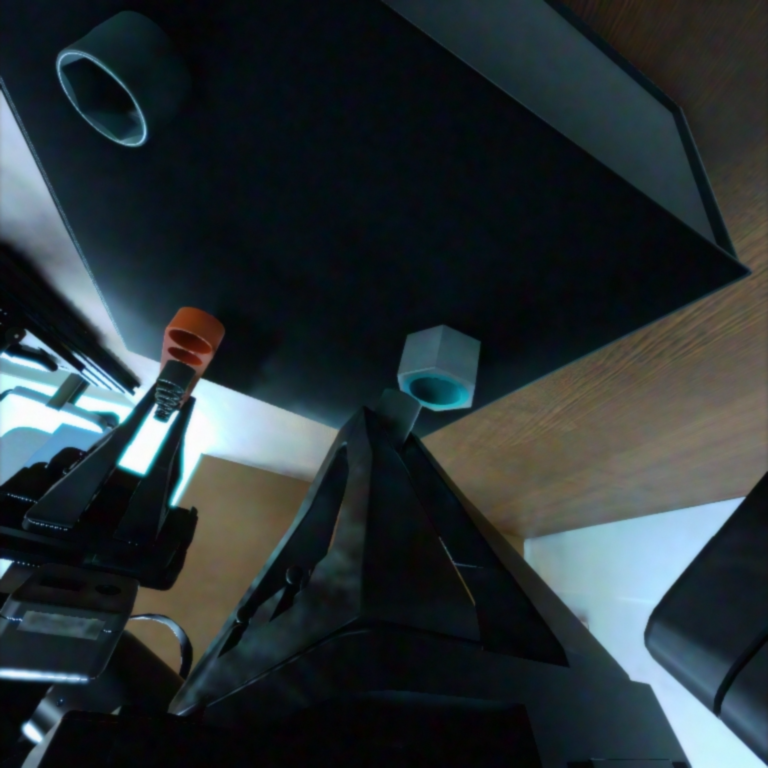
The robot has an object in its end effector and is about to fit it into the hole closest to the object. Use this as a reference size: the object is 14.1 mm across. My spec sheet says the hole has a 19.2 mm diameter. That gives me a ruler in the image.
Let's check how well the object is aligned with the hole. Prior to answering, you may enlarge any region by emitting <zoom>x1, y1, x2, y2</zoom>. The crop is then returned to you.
<zoom>330, 300, 490, 460</zoom>
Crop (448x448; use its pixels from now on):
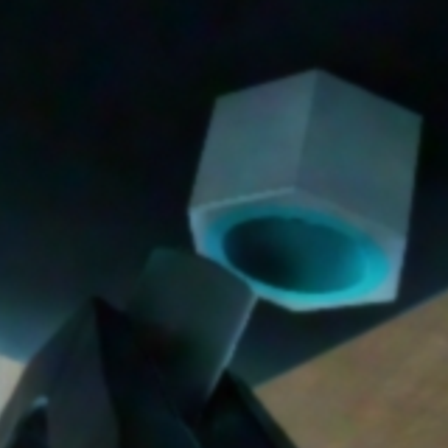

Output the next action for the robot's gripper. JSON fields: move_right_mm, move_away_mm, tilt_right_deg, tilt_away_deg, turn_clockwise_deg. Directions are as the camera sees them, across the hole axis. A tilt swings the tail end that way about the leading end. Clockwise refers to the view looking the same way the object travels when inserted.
{"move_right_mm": 10.5, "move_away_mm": 3.7, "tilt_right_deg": 12, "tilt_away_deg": -14, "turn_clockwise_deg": 0}

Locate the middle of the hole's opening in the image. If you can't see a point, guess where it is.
(294, 257)

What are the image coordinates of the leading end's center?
(206, 270)

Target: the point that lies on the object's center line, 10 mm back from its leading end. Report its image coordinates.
(172, 343)

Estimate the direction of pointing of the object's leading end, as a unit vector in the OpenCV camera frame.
[0.43, -0.87, 0.23]

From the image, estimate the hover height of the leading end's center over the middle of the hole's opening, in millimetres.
6.6 mm

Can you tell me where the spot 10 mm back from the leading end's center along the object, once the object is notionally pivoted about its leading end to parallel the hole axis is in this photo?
(189, 342)

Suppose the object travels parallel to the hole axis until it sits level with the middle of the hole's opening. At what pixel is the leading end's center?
(217, 226)
